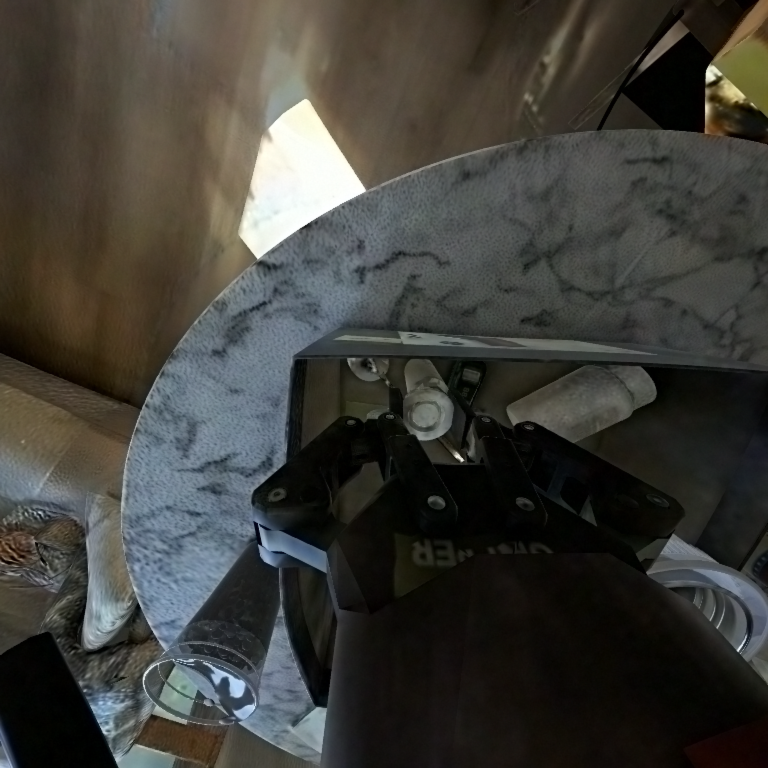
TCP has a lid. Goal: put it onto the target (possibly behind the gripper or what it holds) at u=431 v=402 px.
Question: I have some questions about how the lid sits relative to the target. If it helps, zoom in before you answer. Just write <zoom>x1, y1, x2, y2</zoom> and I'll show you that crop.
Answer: <zoom>380, 360, 480, 460</zoom>
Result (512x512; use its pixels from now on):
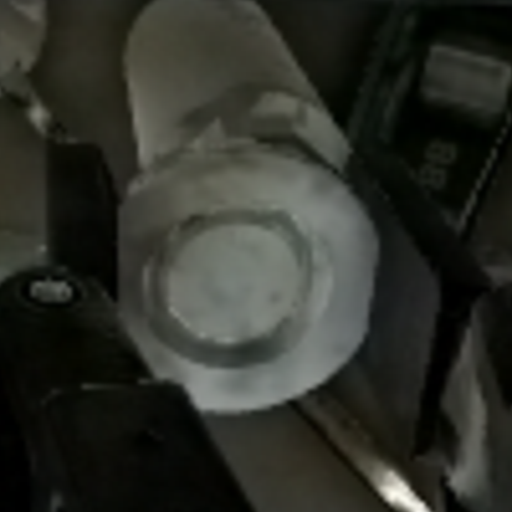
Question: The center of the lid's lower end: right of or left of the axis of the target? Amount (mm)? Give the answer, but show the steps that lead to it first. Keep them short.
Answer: Leading end at [219, 240], target at [261, 216]
Gap along the axis ≈ 1.8 mm
Pushed straight on, it lands at [218, 234]
Its miss has a component of 46.8 px left
Scale that way ≈ 7.95 px/mm
Offset = 46.8 / 7.95 = 5.9 mm
Answer: 5.9 mm left
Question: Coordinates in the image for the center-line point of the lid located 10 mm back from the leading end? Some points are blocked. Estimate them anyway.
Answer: [232, 278]
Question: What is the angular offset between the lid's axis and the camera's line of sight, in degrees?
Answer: 29
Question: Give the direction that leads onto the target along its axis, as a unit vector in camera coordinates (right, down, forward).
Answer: [0.03, -0.30, 0.95]
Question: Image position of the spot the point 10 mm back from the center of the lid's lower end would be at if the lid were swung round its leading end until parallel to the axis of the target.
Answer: [229, 272]
